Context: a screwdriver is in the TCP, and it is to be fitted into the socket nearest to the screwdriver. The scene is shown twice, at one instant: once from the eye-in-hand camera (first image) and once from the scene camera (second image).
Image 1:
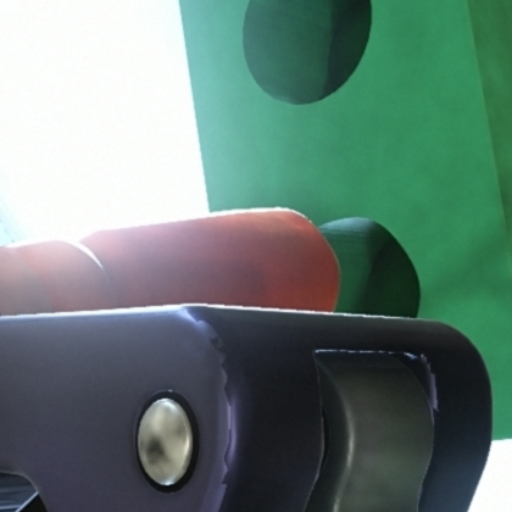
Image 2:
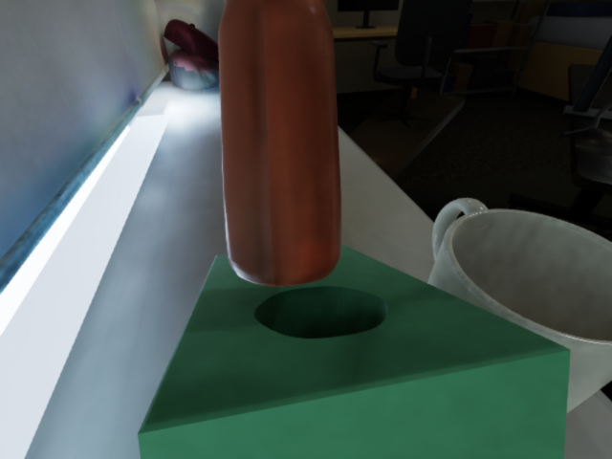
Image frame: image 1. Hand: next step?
Tilt the screwdriver's tail end 5.5 degrees toward the top of the picture, pivoting on its leading end. Shift the screwdriver 4.3 mm toward the bottom of the picture and 9.7 mm to the near side. Then push it straight in.
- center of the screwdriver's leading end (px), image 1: [287, 279]
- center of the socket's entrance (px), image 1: [347, 298]
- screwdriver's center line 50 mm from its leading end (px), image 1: [140, 301]
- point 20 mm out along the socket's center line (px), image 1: [298, 298]
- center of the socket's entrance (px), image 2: [320, 306]
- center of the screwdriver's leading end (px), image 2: [286, 268]
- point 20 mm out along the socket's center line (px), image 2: [318, 238]
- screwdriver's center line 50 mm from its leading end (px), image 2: [278, 88]
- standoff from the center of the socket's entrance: 10.7 mm
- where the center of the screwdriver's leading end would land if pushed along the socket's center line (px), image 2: [288, 302]
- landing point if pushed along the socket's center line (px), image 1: [313, 279]
